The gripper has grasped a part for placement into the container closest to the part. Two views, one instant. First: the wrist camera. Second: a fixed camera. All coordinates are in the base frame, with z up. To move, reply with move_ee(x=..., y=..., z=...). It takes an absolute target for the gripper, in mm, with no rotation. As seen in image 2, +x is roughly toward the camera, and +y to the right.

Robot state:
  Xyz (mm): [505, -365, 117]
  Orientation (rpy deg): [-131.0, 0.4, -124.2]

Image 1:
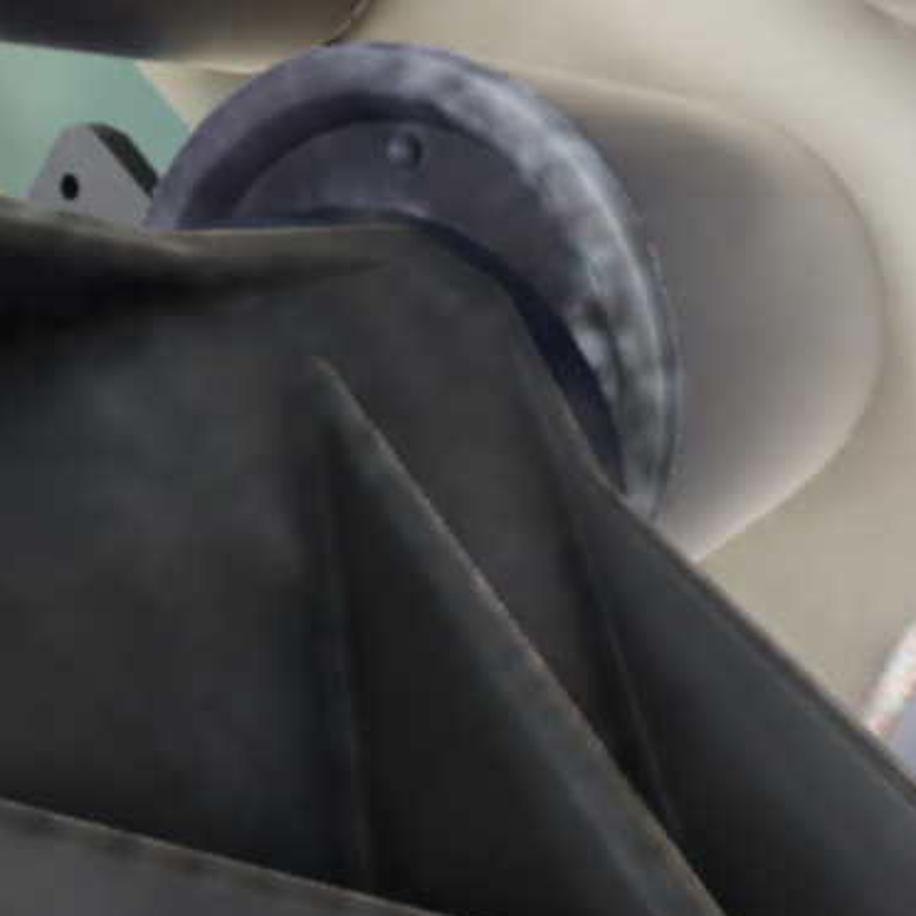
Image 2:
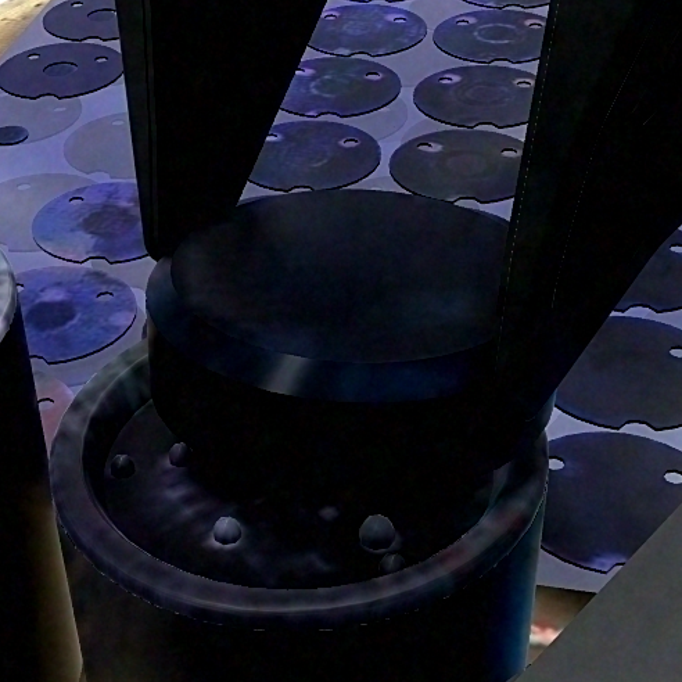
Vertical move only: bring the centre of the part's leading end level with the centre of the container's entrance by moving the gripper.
move_ee(x=505, y=-365, z=111)
